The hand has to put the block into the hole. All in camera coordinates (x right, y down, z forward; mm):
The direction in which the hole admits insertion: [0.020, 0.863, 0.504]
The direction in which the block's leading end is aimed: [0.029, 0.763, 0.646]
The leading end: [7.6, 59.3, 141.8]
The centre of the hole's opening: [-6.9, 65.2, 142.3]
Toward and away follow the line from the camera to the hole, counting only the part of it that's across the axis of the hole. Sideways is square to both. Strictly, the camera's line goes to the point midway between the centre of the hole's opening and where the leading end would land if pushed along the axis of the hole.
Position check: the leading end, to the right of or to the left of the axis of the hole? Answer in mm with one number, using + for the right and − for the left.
15

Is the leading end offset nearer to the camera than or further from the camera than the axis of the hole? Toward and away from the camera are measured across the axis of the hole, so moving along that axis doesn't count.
further

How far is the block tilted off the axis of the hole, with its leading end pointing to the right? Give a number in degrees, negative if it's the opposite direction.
1

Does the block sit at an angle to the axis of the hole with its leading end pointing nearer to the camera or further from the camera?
further
